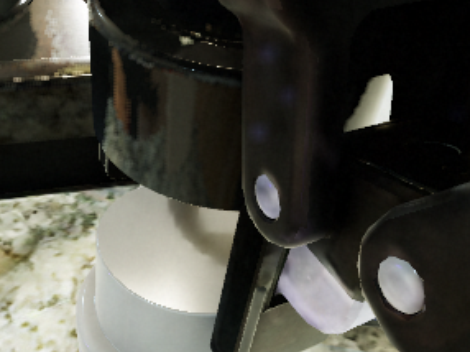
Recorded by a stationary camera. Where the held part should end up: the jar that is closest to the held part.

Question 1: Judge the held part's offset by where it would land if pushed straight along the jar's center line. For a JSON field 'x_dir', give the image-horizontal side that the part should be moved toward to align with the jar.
left

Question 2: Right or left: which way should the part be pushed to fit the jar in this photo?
It should be pushed to the left.

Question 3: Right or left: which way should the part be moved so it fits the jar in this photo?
left

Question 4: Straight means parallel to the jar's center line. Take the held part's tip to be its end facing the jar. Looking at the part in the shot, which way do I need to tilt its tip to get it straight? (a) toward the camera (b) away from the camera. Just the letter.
a

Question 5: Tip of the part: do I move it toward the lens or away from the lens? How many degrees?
Toward the lens, 6°
